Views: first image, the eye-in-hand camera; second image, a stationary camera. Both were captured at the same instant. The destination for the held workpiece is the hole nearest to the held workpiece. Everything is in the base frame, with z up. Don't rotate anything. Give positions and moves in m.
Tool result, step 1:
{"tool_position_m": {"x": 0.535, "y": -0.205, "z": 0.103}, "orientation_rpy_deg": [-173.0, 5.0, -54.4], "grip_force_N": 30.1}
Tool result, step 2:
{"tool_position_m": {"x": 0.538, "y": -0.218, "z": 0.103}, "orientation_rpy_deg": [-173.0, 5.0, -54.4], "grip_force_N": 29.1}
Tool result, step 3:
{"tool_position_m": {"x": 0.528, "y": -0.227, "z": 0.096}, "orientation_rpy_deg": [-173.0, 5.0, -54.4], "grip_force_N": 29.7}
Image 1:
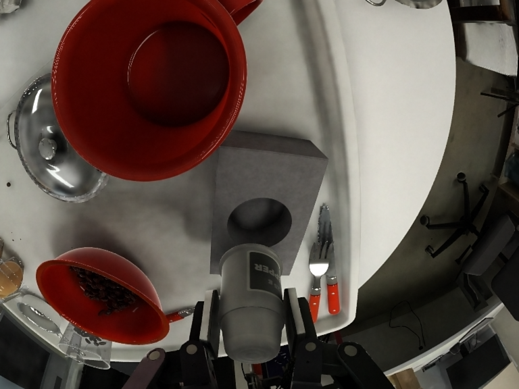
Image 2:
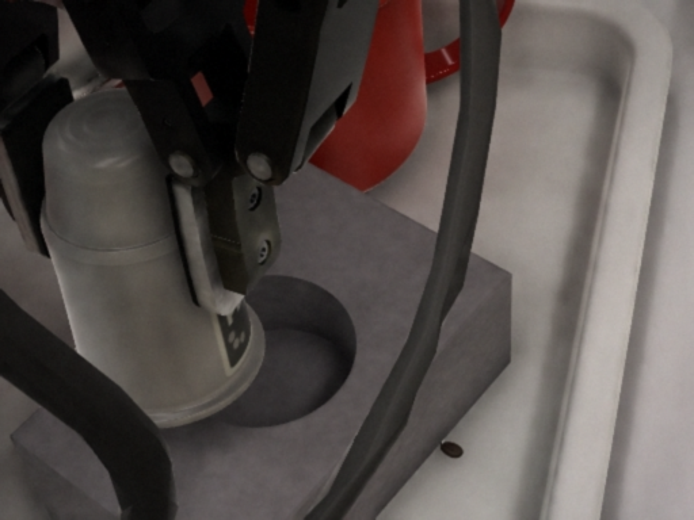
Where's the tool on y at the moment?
-0.227 m
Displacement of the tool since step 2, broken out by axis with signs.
{"x": -0.010, "y": -0.009, "z": -0.007}
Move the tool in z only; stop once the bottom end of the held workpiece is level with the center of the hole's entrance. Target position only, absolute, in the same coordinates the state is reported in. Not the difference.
{"x": 0.528, "y": -0.227, "z": 0.076}
